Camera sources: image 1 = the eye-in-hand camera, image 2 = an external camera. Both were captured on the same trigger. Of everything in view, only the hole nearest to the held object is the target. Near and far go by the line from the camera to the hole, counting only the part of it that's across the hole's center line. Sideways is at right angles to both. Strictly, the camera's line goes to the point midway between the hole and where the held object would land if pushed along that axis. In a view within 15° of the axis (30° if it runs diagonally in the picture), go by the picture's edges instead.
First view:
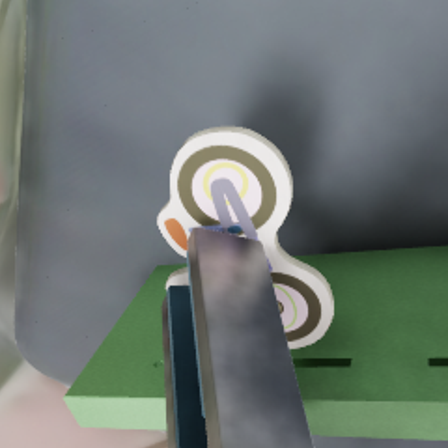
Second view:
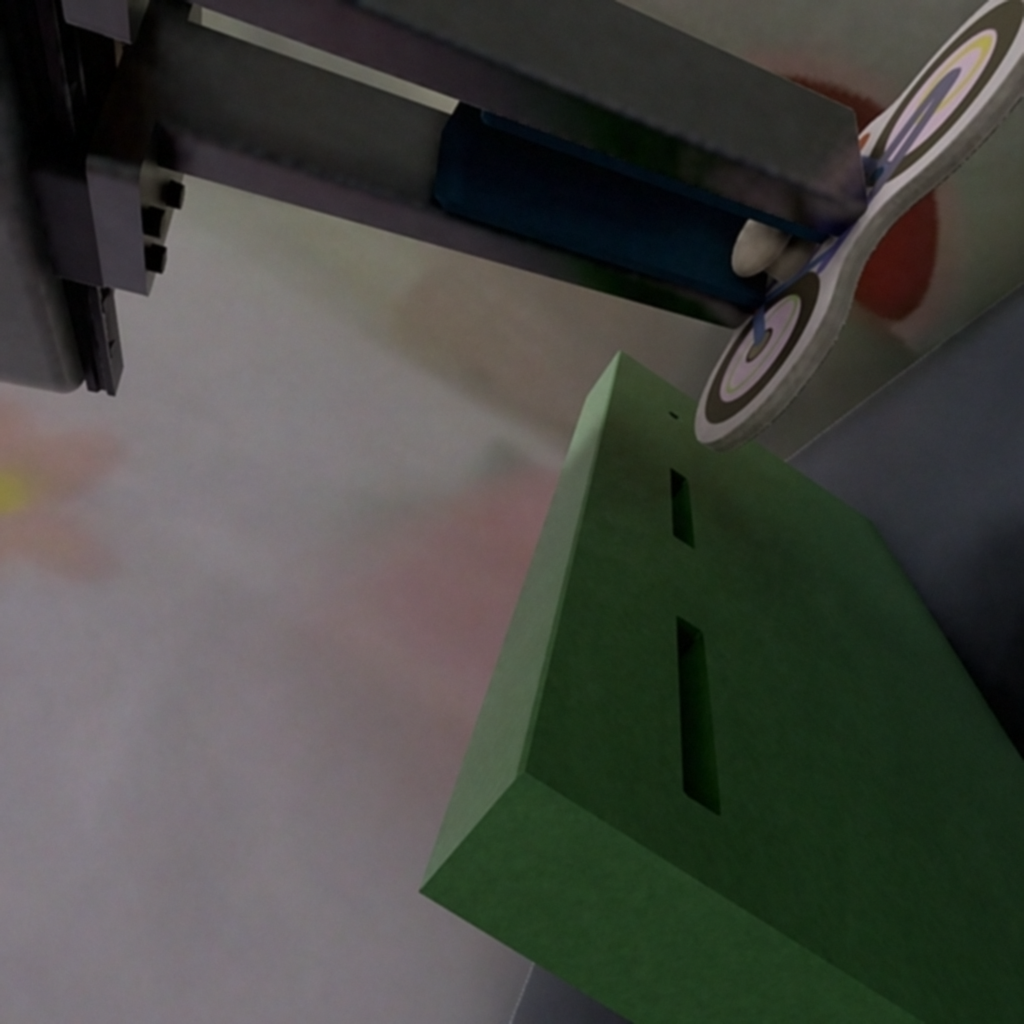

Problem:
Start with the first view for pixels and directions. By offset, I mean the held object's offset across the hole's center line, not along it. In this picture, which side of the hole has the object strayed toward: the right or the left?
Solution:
It has strayed toward the left.

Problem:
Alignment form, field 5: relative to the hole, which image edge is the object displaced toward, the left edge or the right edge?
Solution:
Left edge

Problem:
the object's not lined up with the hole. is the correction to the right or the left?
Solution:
to the right

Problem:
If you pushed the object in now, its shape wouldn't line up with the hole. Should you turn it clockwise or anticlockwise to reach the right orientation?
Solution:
Turn it clockwise.

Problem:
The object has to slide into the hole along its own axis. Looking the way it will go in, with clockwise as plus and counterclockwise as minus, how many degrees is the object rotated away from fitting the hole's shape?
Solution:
-5.8°

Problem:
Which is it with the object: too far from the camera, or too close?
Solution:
Too close to the camera, 3.2 mm.
